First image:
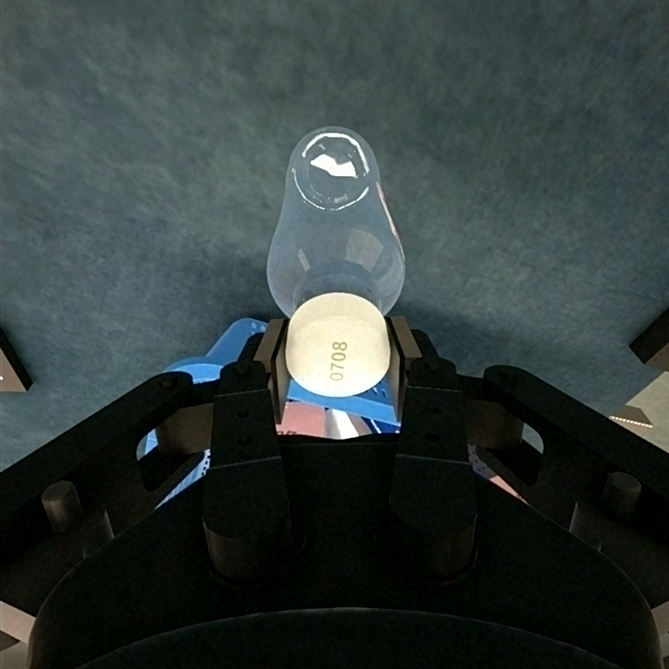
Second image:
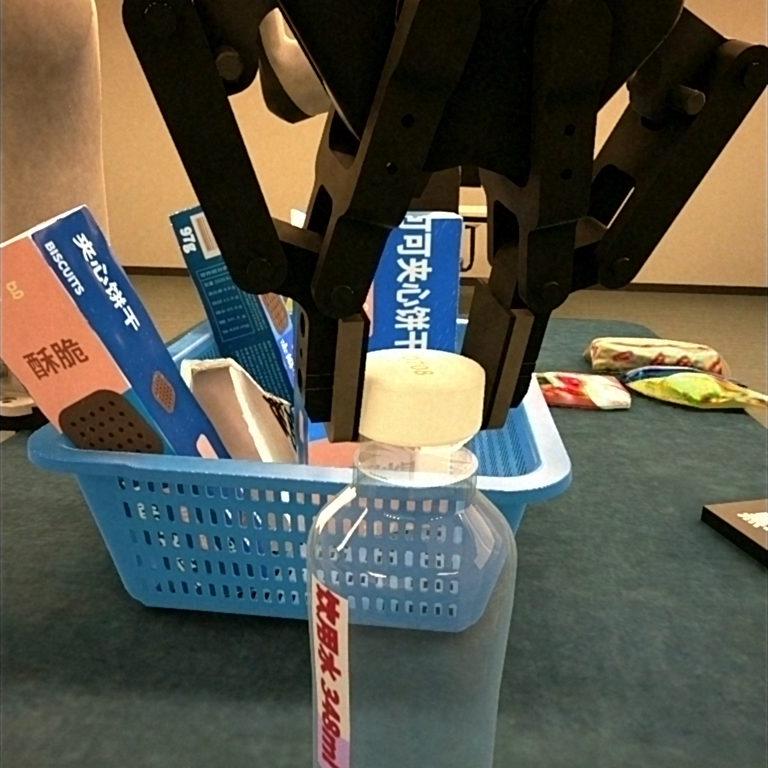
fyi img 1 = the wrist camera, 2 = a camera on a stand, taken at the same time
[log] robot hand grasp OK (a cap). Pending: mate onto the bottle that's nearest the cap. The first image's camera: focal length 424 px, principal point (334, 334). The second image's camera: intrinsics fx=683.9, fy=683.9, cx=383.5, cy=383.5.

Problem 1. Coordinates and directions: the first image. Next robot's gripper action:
Shift the cap 0.002 m towards the camera. Then slide it straight on.
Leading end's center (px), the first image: (337, 331)
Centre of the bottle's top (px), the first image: (337, 324)
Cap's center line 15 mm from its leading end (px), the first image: (338, 359)
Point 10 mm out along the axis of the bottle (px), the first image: (338, 341)
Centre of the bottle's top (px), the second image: (416, 431)
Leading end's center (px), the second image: (414, 423)
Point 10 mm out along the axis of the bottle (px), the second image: (418, 396)
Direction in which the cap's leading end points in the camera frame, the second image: [-0.03, 0.95, 0.31]
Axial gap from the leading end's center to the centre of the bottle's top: 0.002 m
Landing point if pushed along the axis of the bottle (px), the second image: (414, 428)
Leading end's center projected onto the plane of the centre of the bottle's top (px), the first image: (337, 329)
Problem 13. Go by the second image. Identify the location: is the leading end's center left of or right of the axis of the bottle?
Left
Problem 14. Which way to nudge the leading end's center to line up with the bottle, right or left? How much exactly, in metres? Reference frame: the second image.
Right, 0.001 m
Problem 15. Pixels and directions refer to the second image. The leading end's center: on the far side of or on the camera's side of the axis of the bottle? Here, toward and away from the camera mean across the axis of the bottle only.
Far side
